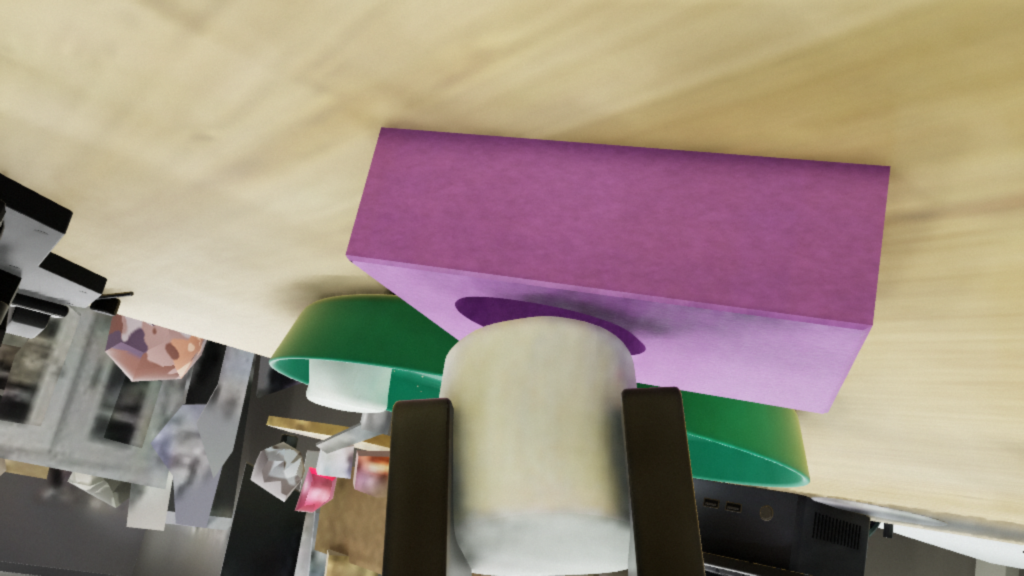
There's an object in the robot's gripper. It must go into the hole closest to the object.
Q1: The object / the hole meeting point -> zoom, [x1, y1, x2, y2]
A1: [270, 126, 720, 576]
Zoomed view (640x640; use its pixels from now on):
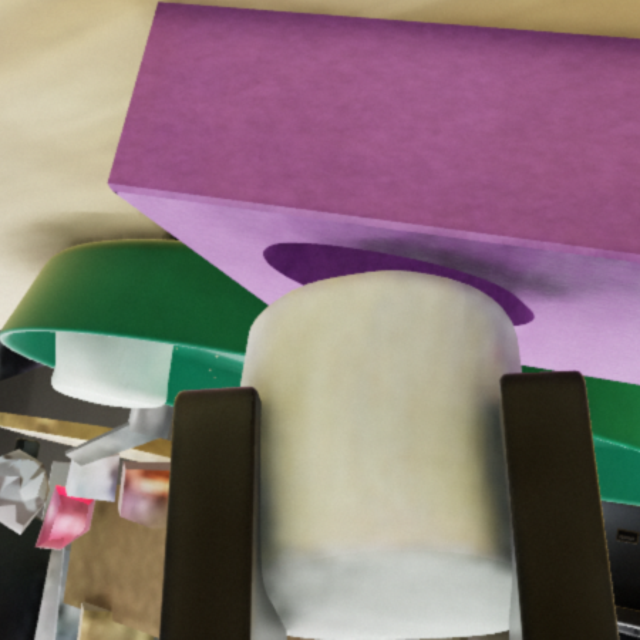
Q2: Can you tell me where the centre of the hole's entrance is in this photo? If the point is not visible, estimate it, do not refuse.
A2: [395, 288]
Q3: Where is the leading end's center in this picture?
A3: [385, 329]
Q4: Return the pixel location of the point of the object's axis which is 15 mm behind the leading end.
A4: [388, 466]
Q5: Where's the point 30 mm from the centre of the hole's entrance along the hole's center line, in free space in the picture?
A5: [338, 558]
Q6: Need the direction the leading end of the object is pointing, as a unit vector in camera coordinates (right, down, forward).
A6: [0.00, -0.84, 0.55]
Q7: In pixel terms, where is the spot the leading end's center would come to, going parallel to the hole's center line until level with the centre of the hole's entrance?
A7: [397, 270]
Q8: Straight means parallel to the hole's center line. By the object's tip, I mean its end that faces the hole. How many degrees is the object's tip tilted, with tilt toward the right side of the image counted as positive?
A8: -12°
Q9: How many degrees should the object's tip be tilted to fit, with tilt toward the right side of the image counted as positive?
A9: 12°
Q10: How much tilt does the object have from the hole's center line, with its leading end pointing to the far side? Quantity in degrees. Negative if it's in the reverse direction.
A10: 19
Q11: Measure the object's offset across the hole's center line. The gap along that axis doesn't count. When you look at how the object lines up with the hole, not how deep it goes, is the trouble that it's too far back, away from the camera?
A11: No
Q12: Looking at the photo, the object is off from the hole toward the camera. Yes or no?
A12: Yes
